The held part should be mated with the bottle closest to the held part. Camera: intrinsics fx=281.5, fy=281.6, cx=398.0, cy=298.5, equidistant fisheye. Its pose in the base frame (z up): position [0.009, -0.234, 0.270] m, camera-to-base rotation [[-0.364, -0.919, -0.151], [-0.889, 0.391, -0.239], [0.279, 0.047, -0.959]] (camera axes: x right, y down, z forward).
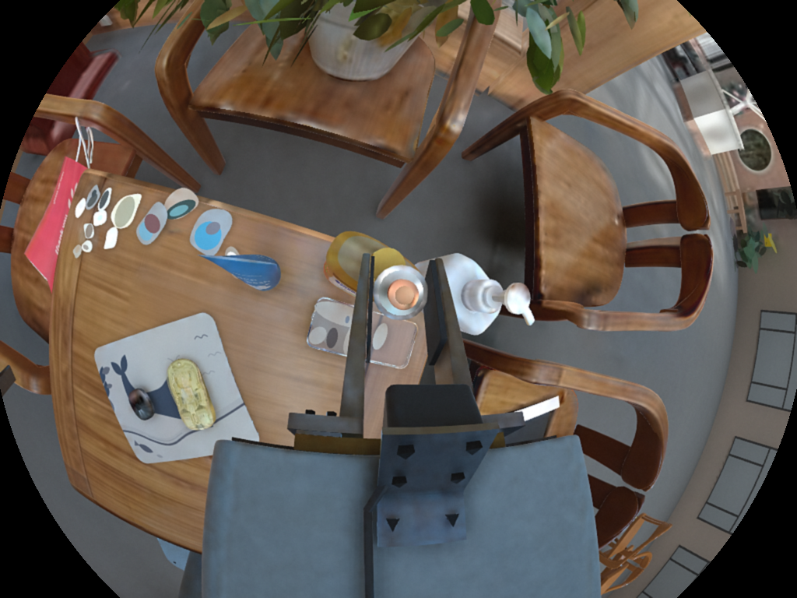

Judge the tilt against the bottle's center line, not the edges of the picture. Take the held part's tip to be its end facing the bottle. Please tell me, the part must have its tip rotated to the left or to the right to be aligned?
To the left.

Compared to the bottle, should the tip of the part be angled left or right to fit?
Left.

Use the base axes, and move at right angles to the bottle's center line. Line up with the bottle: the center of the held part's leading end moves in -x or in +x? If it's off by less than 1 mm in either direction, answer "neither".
+x

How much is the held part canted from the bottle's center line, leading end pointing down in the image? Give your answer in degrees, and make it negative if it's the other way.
-2.2

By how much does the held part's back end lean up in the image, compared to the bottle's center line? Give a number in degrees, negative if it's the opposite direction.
-2.2

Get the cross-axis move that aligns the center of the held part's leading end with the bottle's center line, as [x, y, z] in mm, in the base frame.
[16.1, -3.7, 0.0]

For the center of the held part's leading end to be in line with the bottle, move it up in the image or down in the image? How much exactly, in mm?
up, 16.3 mm
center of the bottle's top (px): (387, 266)
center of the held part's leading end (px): (398, 291)
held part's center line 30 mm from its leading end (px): (403, 294)
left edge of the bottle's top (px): (369, 265)
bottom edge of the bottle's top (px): (387, 284)
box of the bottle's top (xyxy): [369, 247, 405, 284]
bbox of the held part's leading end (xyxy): [373, 266, 422, 315]
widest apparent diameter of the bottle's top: 37 px
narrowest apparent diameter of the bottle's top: 36 px
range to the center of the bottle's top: 18.8 cm
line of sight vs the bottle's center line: 14.6 degrees
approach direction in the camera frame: [-0.28, -0.05, 0.96]
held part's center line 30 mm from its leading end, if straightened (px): (414, 292)
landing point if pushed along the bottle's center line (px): (391, 290)
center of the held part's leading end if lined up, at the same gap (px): (394, 264)
